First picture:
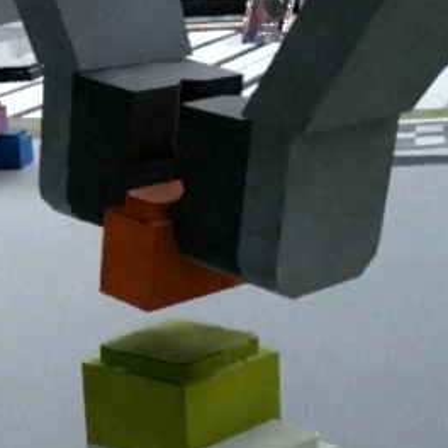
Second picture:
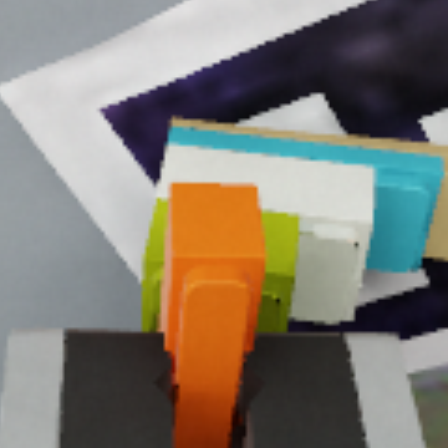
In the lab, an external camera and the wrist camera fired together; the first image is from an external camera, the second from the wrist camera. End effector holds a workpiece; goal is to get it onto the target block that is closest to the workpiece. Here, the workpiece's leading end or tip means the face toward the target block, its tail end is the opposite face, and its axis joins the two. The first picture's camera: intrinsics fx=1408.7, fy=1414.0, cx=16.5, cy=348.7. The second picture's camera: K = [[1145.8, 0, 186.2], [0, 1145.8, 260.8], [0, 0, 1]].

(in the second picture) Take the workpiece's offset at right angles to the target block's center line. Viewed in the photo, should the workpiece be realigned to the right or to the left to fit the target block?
Right
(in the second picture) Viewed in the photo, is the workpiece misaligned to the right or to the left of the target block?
Left
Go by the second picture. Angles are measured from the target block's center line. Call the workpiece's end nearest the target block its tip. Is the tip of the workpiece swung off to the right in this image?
No.
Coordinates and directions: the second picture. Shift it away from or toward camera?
Away
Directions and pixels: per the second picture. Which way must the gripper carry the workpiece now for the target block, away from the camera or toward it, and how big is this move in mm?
Away from the camera, 8.8 mm.
